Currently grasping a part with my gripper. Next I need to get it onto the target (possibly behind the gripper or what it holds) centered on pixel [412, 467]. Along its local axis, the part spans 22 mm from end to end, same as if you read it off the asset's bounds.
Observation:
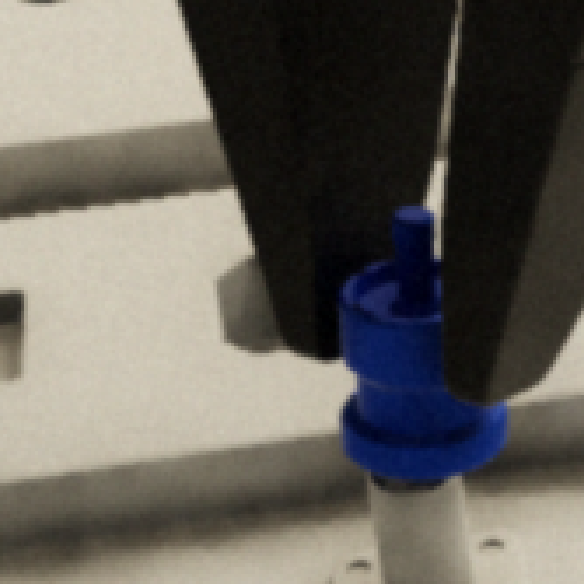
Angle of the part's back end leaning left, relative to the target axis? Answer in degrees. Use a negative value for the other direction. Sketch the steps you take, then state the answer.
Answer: Lower end at (425, 440)
20 mm back along its center line: (414, 235)
If it were straight, that would be at (398, 248)
The difference has a component of 17.2 px right
At about 12.03 px/mm, that's 17.2 / 12.03 = 1.4 mm
Its back end leans asin(1.4 / 20) = 4° that way, so its lower end points left
Answer: -4
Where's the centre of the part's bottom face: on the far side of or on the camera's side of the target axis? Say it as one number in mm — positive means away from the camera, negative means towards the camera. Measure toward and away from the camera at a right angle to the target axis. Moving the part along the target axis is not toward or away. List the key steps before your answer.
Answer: Lower end at (425, 440), target at (412, 467)
Gap along the axis ≈ 3.4 mm
Pushed straight on, it lands at (429, 471)
Its miss has a component of 6.0 px towards the camera
Scale that way ≈ 6.68 px/mm
Offset = 6.0 / 6.68 = 0.9 mm
Answer: -0.9
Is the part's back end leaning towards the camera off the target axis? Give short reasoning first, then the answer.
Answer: If it were straight, the part would be seen about 54° from end-on
It's seen about 60° from end-on
Its back end leans 60 - 54 = 6° away from the camera, so its lower end points towards the camera
Answer: no
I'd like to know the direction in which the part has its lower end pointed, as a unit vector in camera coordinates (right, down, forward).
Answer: [-0.03, 0.89, 0.46]
